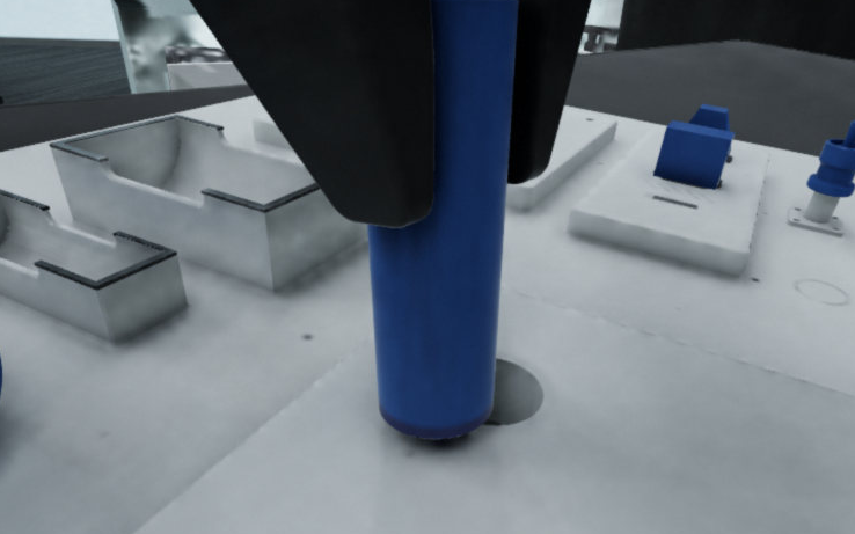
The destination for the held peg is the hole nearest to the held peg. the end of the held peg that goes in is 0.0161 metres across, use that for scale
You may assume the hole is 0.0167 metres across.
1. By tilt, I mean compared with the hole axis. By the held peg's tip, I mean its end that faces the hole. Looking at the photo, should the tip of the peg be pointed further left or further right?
It should be pointed further left.
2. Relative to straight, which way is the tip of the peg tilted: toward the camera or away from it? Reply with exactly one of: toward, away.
toward
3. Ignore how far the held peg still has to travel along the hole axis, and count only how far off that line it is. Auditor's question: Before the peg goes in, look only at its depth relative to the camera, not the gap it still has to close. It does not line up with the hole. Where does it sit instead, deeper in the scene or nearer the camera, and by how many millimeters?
Nearer the camera, 8.8 mm
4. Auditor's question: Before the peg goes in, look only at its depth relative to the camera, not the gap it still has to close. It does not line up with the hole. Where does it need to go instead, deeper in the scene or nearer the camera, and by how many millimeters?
Deeper in the scene, 8.8 mm
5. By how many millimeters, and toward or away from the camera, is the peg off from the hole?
8.8 mm toward the camera.
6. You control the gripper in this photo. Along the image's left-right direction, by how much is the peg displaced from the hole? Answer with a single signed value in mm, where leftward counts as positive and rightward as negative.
+7.7 mm
